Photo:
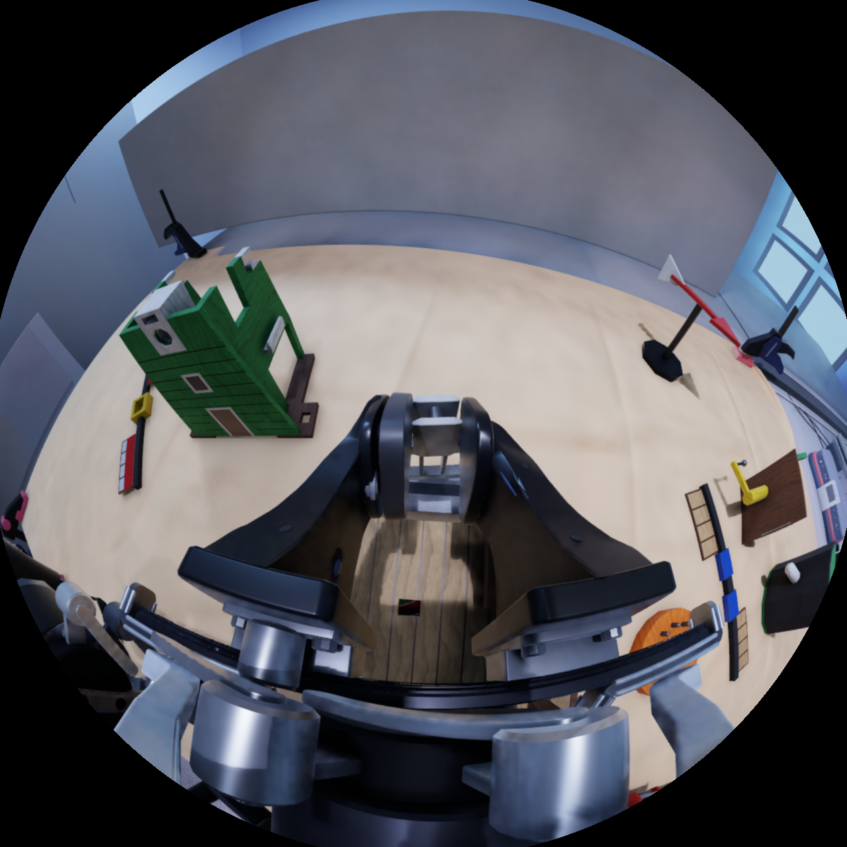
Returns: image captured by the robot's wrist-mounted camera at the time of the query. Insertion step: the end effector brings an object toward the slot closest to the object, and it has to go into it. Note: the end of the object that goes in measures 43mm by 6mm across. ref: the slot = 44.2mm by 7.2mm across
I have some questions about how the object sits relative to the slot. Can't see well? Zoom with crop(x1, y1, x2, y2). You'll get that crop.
crop(350, 390, 500, 540)
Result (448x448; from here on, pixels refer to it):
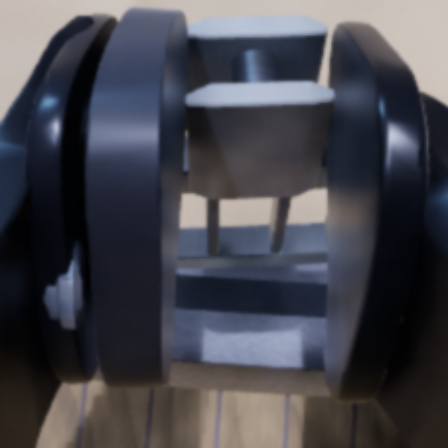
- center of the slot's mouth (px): (249,296)
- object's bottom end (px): (242,259)
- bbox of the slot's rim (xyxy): [136, 271, 360, 319]
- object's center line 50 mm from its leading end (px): (253,124)
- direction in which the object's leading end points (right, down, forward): [-0.01, 0.52, 0.85]
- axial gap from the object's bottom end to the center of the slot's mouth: 14.1 mm
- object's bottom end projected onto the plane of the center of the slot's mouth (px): (240,284)
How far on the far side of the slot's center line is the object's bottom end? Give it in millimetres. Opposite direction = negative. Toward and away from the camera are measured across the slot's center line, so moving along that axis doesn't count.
2.2
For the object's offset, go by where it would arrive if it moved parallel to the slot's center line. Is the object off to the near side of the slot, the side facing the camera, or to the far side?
far
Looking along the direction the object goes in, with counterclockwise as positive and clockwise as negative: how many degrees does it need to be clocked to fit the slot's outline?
-6.5°
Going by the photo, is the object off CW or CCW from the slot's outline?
It's off 6.5° CCW.
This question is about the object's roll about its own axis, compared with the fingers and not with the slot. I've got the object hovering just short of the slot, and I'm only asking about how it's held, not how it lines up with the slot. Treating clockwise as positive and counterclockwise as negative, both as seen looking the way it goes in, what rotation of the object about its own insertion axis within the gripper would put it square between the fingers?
5.5°
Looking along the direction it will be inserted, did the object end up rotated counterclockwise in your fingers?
Yes
